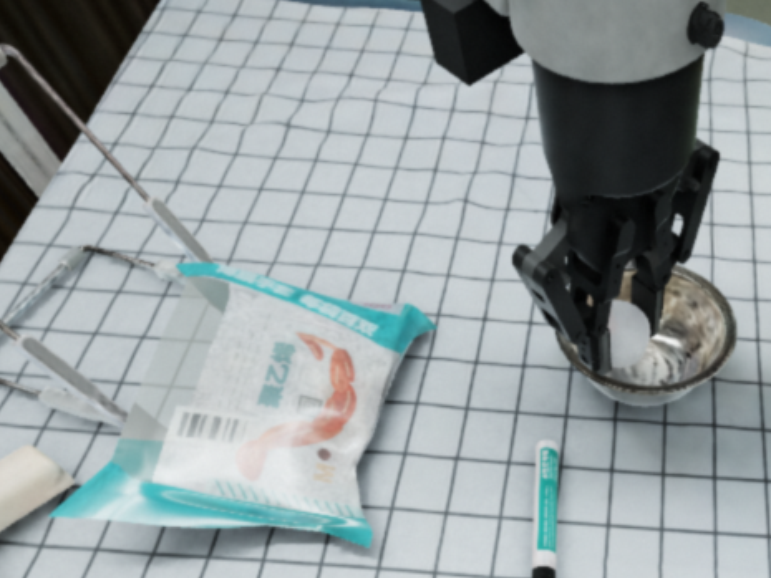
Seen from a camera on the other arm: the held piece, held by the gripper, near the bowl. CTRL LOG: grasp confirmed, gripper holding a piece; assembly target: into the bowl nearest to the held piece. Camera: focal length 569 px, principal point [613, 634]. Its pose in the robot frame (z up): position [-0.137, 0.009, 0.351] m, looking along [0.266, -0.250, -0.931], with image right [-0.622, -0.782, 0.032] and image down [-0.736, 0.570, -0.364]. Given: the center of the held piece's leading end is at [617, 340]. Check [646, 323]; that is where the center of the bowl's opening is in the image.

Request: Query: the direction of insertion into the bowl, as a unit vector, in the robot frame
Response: [0.00, 0.00, -1.00]

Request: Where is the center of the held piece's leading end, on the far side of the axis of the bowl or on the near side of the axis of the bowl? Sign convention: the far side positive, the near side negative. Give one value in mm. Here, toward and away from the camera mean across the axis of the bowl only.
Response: -31

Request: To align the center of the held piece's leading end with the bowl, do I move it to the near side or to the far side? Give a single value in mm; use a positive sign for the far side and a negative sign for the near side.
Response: +31

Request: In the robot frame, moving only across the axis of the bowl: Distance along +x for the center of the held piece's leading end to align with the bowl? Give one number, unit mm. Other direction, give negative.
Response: +9

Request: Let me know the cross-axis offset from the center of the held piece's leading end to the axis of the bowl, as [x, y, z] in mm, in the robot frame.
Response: [9.1, -35.4, 0.0]

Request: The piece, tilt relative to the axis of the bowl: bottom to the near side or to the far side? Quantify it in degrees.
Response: far side, 14 degrees

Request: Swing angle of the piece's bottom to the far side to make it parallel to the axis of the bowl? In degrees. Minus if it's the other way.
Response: -14

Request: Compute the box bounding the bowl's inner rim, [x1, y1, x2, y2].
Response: [565, 266, 728, 386]

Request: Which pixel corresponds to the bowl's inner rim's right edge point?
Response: [728, 330]

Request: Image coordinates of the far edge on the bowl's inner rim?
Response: [650, 266]

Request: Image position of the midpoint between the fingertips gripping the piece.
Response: [621, 341]

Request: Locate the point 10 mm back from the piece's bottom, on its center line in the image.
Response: [619, 331]

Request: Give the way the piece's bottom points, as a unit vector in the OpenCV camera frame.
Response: [-0.15, 0.12, 0.98]

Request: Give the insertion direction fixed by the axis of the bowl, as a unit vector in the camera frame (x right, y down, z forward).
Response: [-0.03, 0.36, 0.93]

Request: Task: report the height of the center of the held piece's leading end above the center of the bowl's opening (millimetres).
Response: 10 mm

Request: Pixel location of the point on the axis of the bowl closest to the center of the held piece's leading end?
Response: [647, 311]

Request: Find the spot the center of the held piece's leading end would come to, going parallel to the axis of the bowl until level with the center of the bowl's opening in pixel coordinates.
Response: [616, 352]
